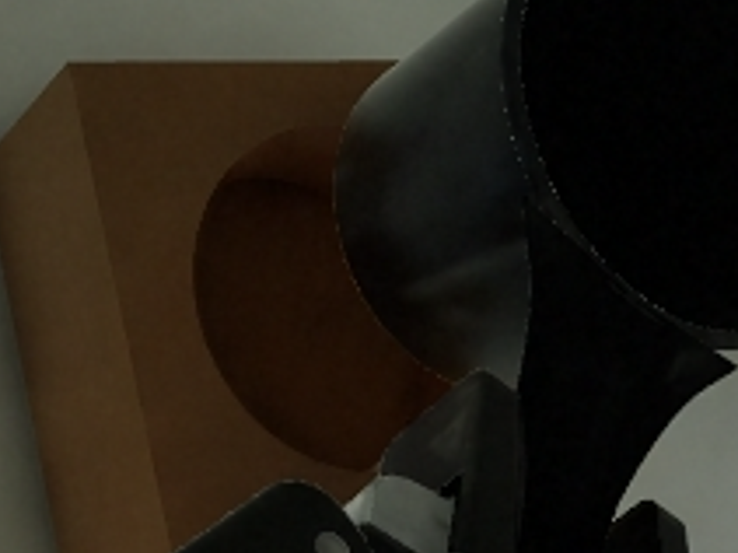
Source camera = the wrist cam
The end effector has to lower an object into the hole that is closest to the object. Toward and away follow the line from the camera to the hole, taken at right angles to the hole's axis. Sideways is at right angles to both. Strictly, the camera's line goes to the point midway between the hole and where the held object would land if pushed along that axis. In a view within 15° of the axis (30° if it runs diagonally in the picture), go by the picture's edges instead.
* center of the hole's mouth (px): (361, 292)
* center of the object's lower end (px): (482, 225)
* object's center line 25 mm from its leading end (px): (560, 185)
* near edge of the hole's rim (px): (216, 367)
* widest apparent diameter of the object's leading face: 347 px
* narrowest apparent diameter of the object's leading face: 264 px
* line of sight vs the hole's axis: 34°
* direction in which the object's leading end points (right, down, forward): [-0.59, 0.28, 0.75]
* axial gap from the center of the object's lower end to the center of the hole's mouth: 25.4 mm
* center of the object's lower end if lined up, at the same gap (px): (428, 258)
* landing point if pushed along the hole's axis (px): (413, 260)
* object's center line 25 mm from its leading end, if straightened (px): (560, 184)

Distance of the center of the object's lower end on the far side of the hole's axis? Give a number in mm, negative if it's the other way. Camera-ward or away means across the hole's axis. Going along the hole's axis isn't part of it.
15.7

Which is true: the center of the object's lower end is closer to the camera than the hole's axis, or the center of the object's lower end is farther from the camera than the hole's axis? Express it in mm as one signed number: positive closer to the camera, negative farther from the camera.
-15.7

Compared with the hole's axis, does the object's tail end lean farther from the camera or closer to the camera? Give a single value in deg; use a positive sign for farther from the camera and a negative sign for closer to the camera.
0

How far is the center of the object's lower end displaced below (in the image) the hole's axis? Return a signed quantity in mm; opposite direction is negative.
-1.0

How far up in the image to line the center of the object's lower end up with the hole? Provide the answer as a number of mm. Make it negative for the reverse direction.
-1.0

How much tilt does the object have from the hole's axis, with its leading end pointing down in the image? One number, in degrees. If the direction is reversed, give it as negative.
0
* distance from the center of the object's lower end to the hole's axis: 15.7 mm
